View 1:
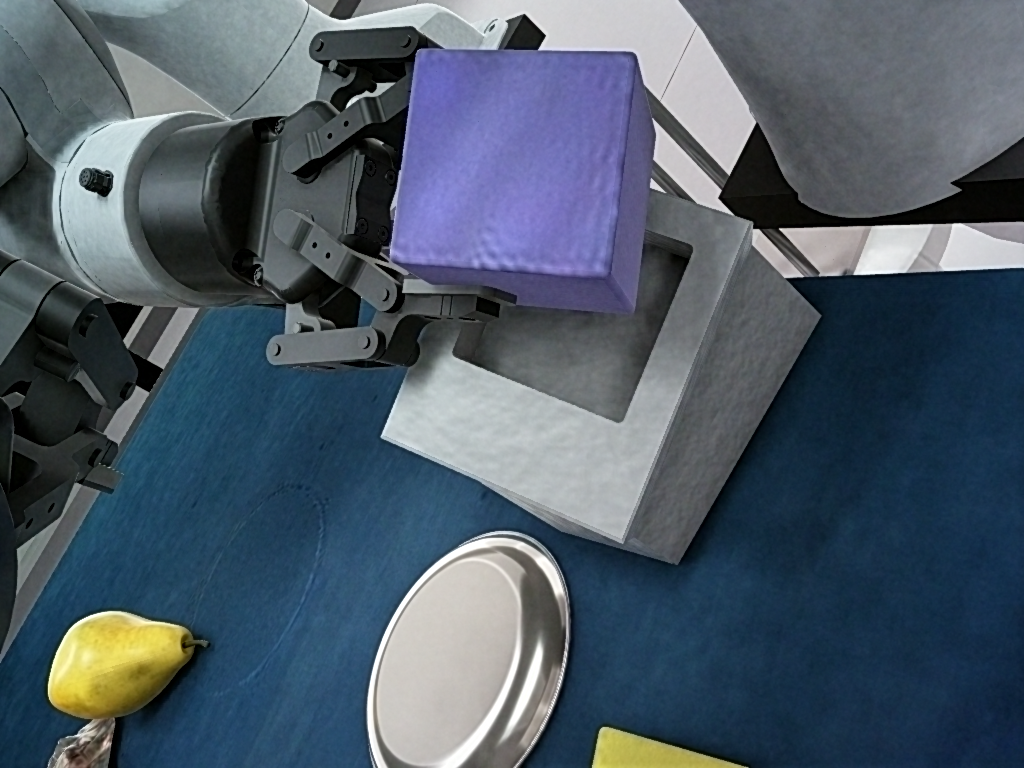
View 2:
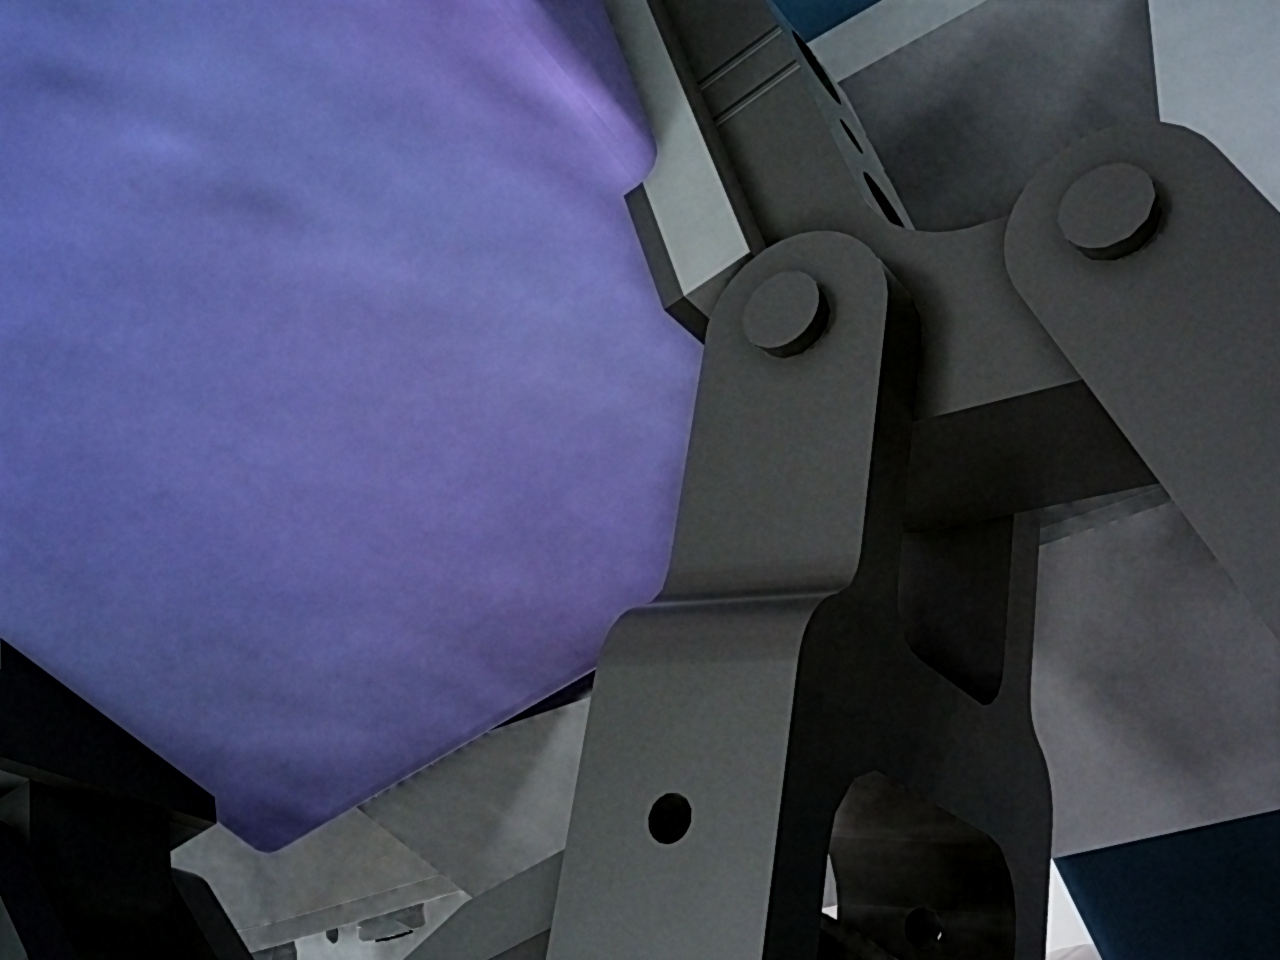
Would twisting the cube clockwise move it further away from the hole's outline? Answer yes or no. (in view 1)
No
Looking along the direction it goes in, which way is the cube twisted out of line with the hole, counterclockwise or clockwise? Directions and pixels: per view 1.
It's twisted 15° counterclockwise out of line.
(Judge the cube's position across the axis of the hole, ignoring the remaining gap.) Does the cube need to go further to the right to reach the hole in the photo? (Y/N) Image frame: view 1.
Y
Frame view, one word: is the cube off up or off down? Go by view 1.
up
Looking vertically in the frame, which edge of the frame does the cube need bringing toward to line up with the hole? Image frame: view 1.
The bottom edge
